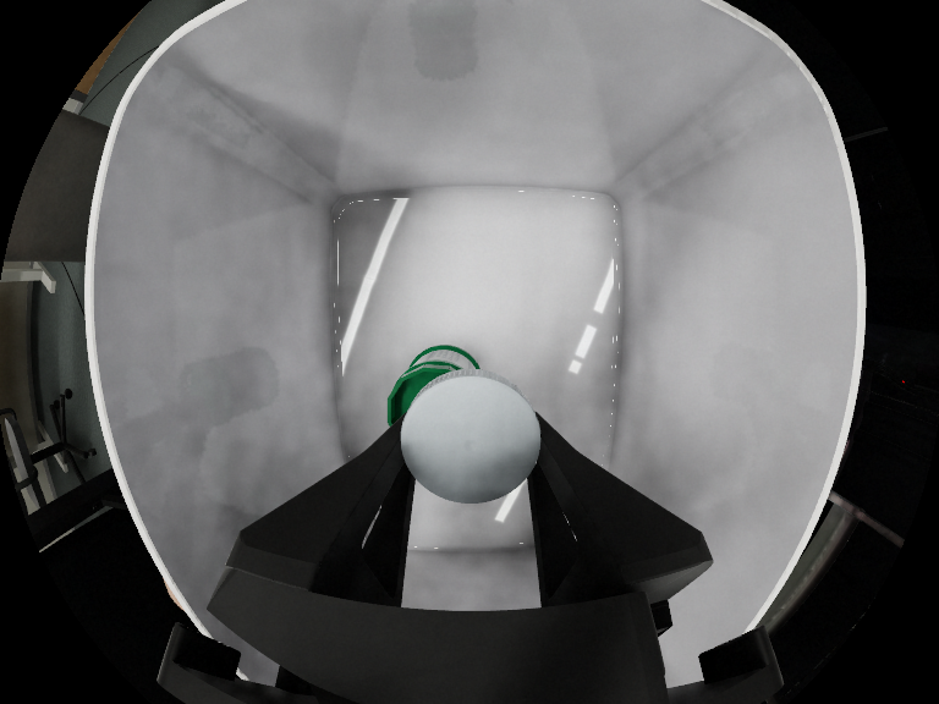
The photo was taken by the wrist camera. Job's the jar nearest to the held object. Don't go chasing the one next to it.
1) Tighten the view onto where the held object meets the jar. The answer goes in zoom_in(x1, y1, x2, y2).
zoom_in(290, 250, 600, 560)
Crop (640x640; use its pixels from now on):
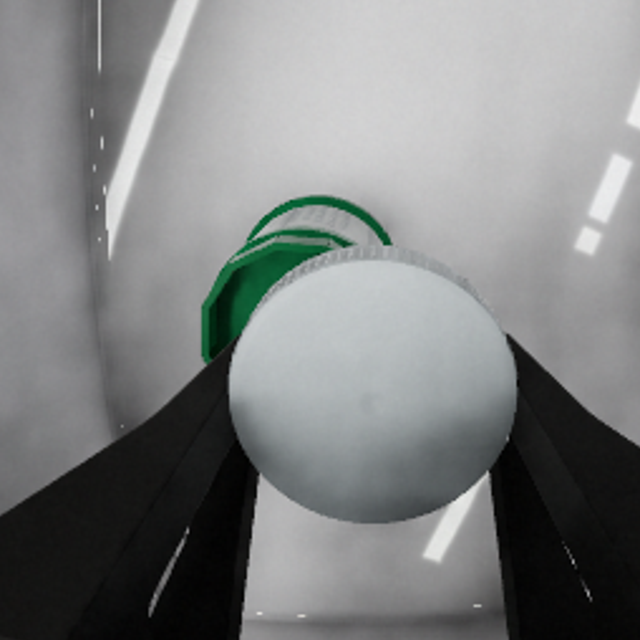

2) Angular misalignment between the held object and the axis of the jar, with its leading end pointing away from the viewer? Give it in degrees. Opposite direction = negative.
1

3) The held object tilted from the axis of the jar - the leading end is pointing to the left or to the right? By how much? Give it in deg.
0 degrees

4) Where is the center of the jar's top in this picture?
(296, 340)

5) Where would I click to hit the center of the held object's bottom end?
(373, 379)

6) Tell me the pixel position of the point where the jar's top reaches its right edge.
(396, 358)

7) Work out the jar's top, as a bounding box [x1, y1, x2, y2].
[200, 242, 395, 429]

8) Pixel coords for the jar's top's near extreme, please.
(312, 242)

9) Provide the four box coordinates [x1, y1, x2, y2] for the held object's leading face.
[239, 244, 508, 495]

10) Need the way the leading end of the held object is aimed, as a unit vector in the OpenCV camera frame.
[0.01, -0.12, 0.99]

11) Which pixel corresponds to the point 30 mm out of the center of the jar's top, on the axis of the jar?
(270, 414)

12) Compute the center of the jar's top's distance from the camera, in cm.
11.8 cm

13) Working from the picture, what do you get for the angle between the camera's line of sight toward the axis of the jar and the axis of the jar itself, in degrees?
20 degrees

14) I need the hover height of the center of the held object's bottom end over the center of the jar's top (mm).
16.6 mm

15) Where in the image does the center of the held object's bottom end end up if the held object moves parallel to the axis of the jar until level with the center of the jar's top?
(373, 342)
